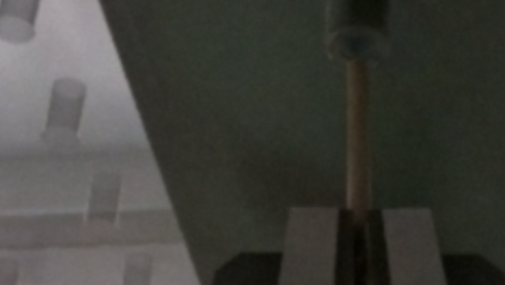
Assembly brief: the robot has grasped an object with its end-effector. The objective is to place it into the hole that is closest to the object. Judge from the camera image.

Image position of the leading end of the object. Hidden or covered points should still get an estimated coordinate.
(358, 64)
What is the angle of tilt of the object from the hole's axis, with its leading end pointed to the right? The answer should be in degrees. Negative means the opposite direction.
-1.2
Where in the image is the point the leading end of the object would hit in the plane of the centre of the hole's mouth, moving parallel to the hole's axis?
(358, 48)
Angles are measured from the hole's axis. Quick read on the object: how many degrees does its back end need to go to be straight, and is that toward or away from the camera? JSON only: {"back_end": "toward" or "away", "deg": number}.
{"back_end": "away", "deg": 13.0}
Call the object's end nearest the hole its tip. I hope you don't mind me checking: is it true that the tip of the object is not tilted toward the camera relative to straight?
Yes
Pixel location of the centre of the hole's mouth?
(357, 49)
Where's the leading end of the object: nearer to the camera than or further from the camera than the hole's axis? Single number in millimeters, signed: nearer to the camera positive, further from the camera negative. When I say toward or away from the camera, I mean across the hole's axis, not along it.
0.2
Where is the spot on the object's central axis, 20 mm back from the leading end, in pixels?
(358, 174)
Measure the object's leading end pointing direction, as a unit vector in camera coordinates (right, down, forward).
[-0.02, -0.60, 0.80]
